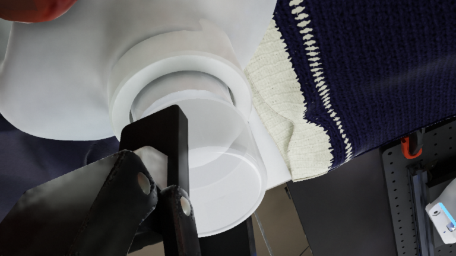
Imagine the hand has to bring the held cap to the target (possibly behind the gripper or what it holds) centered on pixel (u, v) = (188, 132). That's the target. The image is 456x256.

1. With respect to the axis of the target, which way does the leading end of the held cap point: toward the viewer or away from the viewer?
away
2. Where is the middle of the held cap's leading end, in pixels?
(191, 146)
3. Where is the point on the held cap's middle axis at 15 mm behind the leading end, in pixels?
(198, 173)
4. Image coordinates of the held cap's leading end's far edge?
(202, 189)
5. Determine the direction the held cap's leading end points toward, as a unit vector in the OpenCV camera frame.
[-0.22, -0.59, 0.77]
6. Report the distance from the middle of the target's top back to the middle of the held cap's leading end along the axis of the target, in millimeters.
8.3
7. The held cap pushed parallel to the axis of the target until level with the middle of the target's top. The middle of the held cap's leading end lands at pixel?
(188, 132)
